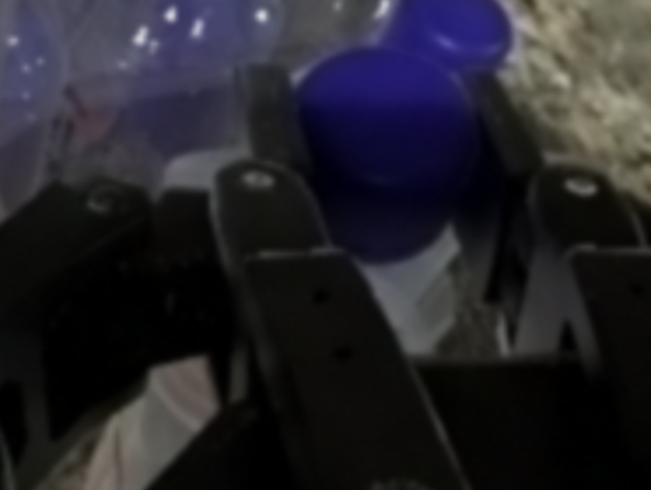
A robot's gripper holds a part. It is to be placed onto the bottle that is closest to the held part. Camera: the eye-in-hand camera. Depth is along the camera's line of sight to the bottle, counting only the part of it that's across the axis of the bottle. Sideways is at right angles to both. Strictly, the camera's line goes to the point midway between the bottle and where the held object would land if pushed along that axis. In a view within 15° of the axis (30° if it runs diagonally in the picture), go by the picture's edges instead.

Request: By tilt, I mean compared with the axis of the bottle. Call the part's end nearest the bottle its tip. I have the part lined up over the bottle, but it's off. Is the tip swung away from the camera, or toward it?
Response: Away from the camera.
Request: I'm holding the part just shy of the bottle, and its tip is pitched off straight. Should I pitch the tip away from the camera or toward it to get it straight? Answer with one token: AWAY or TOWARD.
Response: TOWARD
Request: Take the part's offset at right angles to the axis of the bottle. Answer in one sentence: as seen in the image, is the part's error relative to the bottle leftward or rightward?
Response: Its error is leftward.
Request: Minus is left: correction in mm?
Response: 14 mm
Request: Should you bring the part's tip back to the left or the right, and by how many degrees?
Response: The left, 9°
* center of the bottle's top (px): [397, 287]
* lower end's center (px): [365, 189]
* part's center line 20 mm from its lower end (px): [388, 110]
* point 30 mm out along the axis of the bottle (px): [476, 183]
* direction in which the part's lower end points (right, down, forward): [-0.05, 0.71, 0.71]
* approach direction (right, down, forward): [-0.27, 0.71, 0.65]
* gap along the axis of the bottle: 18 mm
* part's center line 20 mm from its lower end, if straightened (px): [416, 108]
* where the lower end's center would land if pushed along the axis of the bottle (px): [326, 249]
